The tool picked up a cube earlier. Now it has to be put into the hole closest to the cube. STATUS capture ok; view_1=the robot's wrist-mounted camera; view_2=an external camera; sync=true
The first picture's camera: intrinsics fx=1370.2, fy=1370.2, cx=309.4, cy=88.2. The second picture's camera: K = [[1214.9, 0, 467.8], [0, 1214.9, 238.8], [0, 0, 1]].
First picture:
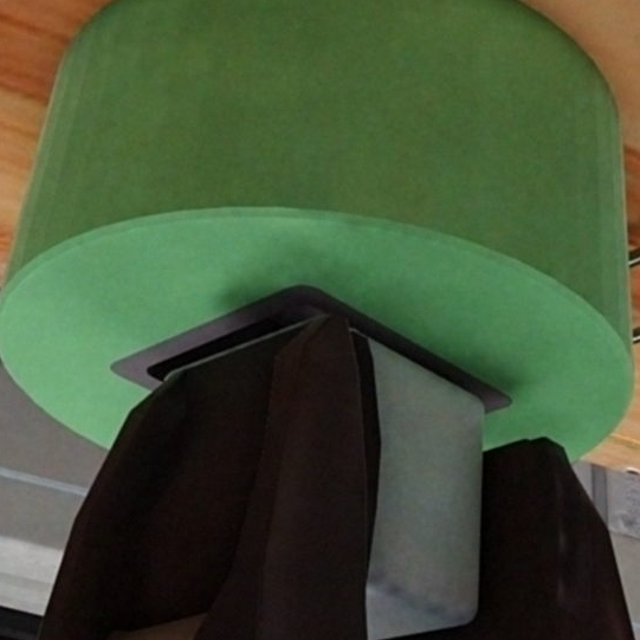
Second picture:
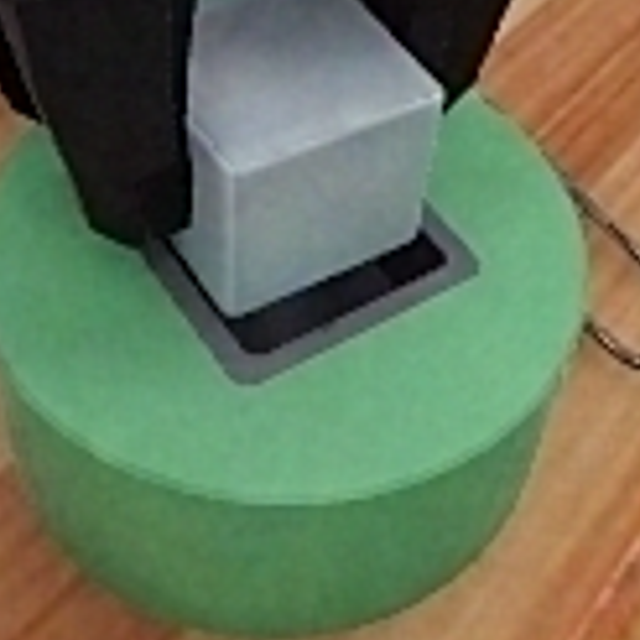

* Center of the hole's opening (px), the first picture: (308, 385)
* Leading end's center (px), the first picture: (324, 382)
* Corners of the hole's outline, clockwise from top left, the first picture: (138, 370), (306, 301), (481, 399), (310, 453)
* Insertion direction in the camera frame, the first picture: [0.10, -0.79, 0.61]
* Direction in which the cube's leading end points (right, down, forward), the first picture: [0.09, -0.80, 0.59]
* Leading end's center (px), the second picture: (271, 208)
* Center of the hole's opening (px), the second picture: (292, 230)
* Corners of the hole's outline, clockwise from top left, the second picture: (130, 198), (327, 121), (453, 262), (250, 361)
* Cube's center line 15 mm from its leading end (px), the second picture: (277, 112)
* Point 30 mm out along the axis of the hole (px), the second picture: (304, 22)
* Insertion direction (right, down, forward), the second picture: [-0.15, 0.65, 0.74]
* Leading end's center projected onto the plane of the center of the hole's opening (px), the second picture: (270, 214)
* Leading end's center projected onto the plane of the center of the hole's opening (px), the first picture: (324, 374)
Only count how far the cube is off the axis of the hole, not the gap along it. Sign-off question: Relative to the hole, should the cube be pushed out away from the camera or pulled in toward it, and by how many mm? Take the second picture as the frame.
In toward the camera, 2.3 mm
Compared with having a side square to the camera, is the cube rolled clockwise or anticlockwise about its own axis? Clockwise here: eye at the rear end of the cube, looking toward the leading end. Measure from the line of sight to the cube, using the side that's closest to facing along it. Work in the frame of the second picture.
Anticlockwise
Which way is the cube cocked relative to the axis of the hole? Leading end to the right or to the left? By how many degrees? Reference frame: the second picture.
1 degree left
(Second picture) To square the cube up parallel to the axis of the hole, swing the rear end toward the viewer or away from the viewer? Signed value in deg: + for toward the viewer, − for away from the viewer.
0
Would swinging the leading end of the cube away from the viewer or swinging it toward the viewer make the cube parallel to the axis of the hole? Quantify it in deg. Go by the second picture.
0 degrees
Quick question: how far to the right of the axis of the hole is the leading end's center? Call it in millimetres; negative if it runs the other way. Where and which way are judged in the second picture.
-2.5
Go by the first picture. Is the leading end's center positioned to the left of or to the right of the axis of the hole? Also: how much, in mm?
1.6 mm right
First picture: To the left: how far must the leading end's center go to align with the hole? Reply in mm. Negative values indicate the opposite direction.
1.6
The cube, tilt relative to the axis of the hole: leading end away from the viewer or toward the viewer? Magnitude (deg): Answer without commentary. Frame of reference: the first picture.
1 degree toward
